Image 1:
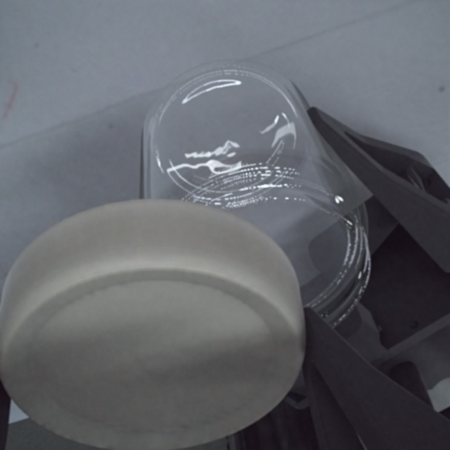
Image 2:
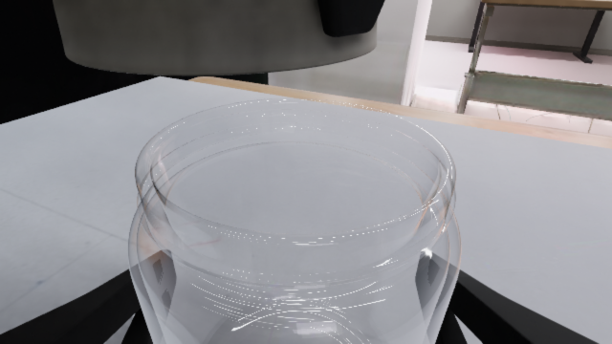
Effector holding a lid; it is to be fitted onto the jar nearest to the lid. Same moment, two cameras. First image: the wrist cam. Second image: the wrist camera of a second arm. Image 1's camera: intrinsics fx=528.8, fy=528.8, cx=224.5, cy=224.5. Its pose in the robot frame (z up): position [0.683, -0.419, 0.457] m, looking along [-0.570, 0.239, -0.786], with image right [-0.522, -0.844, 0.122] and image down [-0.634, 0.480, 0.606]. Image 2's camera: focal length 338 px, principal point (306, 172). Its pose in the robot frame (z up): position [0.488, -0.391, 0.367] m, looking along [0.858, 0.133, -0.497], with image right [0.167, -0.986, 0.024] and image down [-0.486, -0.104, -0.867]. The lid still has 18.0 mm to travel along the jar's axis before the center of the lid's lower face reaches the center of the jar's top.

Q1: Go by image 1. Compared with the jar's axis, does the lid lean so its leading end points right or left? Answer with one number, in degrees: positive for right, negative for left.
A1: 1
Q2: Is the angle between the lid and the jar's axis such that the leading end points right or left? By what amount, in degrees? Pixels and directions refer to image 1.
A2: Right, 1°
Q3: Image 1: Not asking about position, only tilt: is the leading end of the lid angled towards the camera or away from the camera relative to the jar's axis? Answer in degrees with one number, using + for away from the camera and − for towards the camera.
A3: -1
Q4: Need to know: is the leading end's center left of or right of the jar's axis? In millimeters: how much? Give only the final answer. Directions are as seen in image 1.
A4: Left, 34.7 mm
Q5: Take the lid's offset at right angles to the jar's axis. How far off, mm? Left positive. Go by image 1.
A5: 34.7 mm
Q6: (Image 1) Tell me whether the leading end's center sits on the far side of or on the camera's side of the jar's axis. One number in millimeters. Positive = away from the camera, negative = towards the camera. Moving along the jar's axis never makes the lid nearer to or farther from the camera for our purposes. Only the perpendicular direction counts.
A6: -13.2
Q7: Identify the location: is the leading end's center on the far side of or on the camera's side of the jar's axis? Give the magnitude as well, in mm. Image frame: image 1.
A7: Camera's side, 13.2 mm
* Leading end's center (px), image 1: (156, 316)
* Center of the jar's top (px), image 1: (265, 287)
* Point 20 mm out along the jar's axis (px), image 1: (276, 333)
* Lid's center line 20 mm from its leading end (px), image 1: (156, 374)
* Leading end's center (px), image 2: (232, 40)
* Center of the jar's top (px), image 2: (298, 141)
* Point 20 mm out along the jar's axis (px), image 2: (299, 56)
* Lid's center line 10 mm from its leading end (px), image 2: (228, 3)
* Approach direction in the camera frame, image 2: [-0.02, 0.87, 0.50]
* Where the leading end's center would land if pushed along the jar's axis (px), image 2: (237, 99)
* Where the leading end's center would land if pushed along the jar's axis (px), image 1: (155, 274)
